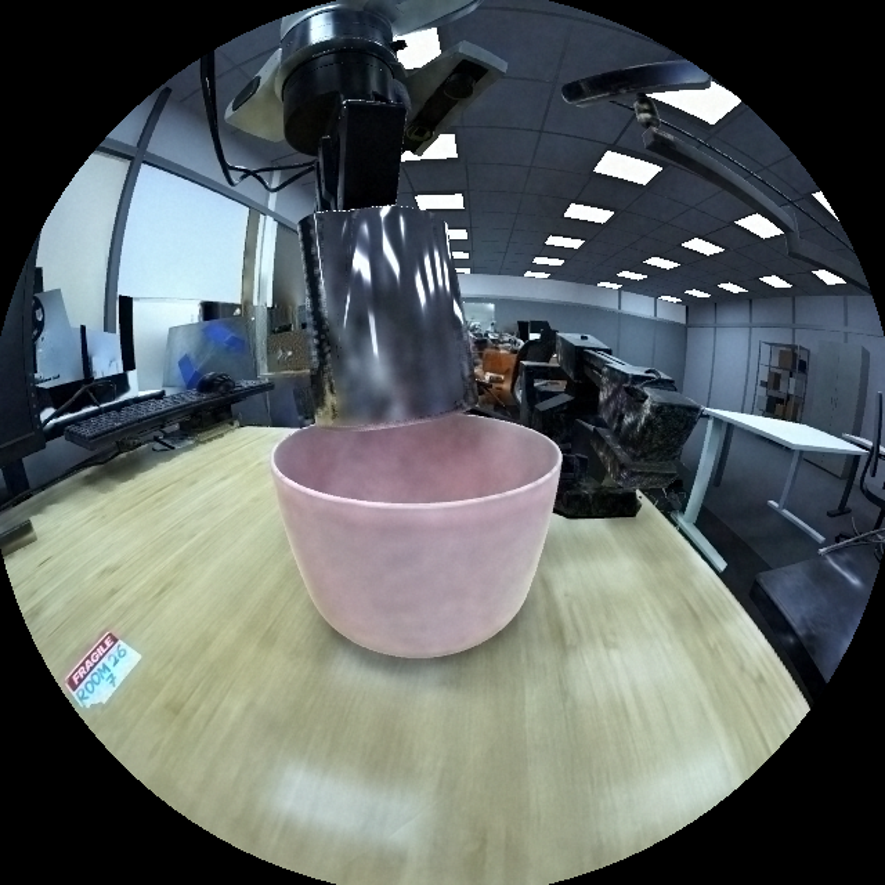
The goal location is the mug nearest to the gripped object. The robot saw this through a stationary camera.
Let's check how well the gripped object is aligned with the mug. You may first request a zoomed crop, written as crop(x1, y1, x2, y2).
crop(200, 170, 670, 640)
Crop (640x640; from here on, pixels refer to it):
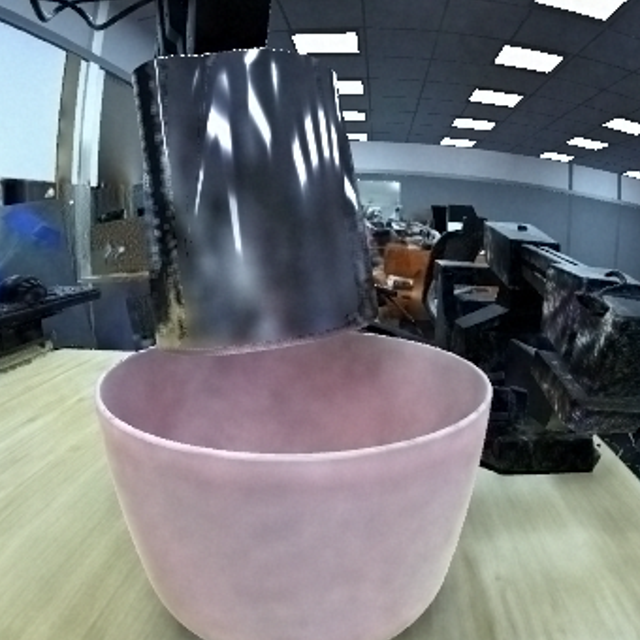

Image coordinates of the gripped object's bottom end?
x=268, y=330

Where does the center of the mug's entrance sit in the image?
x=293, y=367

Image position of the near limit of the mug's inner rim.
x=304, y=460

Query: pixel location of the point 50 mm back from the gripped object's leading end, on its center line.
x=249, y=186

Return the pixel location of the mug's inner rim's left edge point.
x=113, y=369

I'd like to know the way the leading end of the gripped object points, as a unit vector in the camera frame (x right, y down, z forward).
[0.12, 0.96, 0.25]

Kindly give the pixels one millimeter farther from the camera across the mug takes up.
0.9

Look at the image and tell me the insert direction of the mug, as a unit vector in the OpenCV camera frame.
[-0.02, 0.96, 0.29]

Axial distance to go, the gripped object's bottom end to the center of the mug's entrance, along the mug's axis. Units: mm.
9.7 mm

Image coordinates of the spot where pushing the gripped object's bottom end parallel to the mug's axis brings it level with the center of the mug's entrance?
x=268, y=358

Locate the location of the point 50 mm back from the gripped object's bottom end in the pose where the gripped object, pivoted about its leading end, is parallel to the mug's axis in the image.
x=268, y=182

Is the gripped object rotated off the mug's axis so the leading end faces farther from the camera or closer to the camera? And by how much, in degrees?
closer, 4 degrees

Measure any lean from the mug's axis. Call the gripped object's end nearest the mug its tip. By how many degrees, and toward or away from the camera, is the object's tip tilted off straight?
4 degrees, toward the camera.

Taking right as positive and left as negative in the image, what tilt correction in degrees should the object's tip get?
-8°

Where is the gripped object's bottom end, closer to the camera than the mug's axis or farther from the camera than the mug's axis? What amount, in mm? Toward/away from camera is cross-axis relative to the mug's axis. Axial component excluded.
farther, 11.2 mm

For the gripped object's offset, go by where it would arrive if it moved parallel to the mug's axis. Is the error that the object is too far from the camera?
Yes
